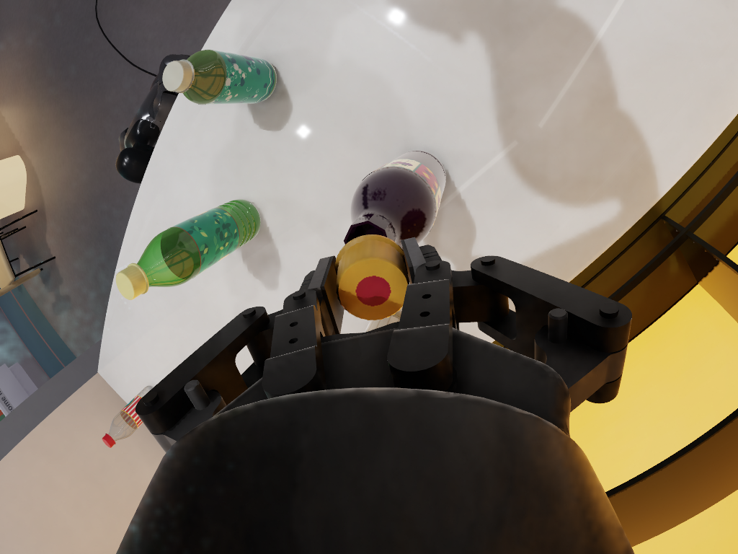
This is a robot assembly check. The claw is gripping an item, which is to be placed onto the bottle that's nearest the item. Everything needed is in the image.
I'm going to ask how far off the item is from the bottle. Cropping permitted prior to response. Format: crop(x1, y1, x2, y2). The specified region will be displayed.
crop(310, 190, 460, 340)
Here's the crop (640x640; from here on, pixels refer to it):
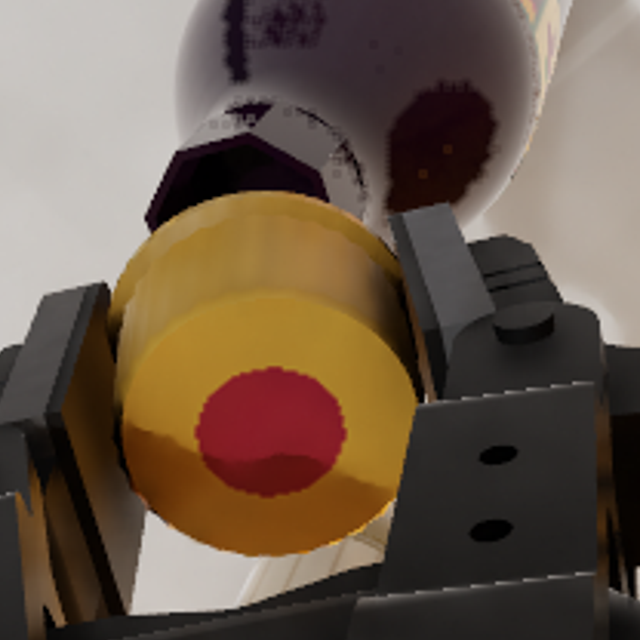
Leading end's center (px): x=262, y=337
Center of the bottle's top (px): x=242, y=231
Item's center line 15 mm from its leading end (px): x=268, y=407
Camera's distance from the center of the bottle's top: 19.5 cm
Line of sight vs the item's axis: 27°
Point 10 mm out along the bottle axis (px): x=220, y=259
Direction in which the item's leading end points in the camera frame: [-0.03, -0.47, 0.88]
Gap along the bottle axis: 33 mm
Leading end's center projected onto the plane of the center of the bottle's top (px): x=331, y=232
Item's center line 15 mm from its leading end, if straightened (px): x=222, y=398
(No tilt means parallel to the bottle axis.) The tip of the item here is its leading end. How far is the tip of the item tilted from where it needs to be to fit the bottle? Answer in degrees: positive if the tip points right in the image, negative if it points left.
-17°
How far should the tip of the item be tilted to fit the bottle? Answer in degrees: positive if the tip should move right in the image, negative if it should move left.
+17°
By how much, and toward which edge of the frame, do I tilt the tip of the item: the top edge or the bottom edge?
3° toward the bottom edge
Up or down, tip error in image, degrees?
Up 3°
